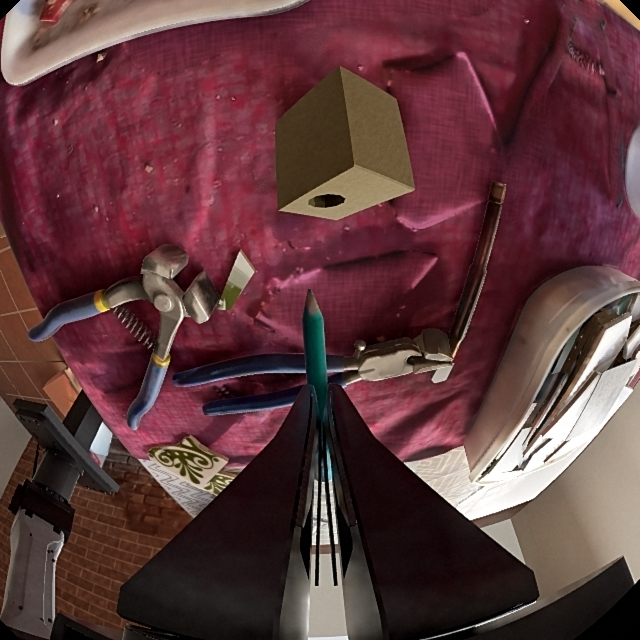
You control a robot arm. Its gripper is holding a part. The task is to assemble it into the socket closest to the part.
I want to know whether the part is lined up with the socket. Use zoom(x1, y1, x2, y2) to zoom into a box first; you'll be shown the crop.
zoom(210, 180, 430, 400)
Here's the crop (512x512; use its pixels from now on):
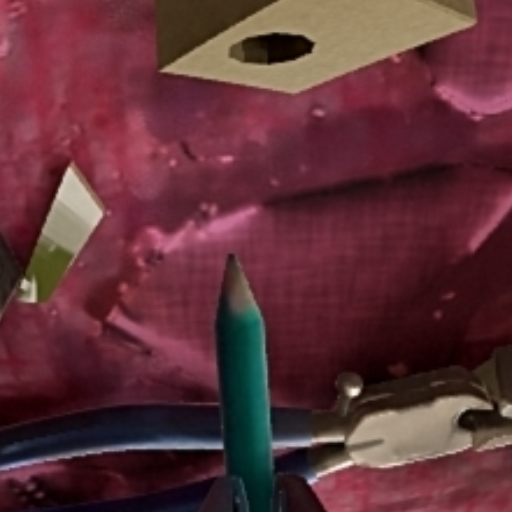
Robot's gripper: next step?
Swing the part's tail end 3° towards the camera, pivoting on its leading end. Shift the part 7.6 mm right. Then guide it straight in.
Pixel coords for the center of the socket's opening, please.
(271, 49)
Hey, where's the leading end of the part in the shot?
(231, 253)
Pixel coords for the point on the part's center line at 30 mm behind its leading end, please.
(246, 468)
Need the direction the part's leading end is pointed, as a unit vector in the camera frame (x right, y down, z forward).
[-0.07, -1.00, -0.07]
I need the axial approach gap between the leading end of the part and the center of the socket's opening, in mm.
28.2 mm
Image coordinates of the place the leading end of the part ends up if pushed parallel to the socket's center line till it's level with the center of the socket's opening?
(218, 58)
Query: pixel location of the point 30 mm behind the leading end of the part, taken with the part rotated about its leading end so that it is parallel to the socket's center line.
(247, 471)
